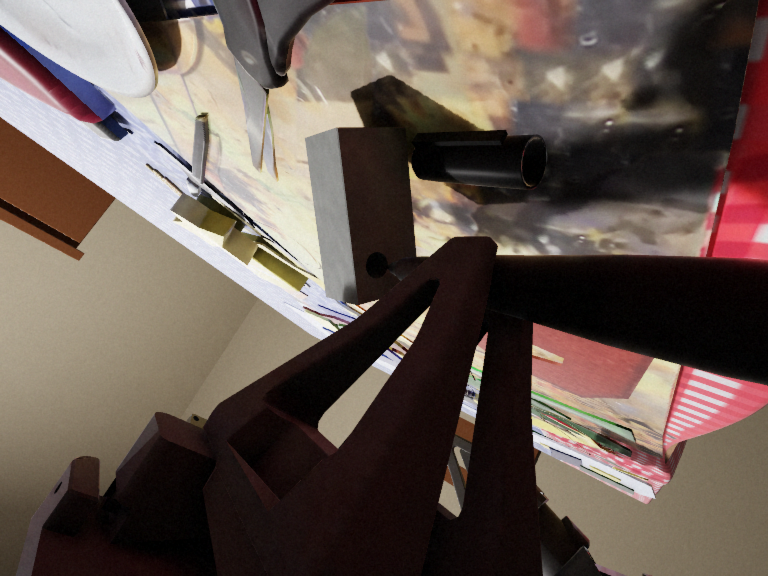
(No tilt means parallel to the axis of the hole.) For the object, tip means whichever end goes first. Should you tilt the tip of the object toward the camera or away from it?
toward

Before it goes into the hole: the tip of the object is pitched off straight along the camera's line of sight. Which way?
Away from the lens

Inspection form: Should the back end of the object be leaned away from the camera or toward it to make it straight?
The back end should be leaned 7.0° away from the camera.

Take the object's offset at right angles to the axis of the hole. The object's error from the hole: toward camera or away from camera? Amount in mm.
Away from camera, 3.0 mm.

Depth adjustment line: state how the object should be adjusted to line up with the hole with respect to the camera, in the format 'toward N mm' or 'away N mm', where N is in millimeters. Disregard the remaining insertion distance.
toward 3.0 mm

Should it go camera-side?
Yes.
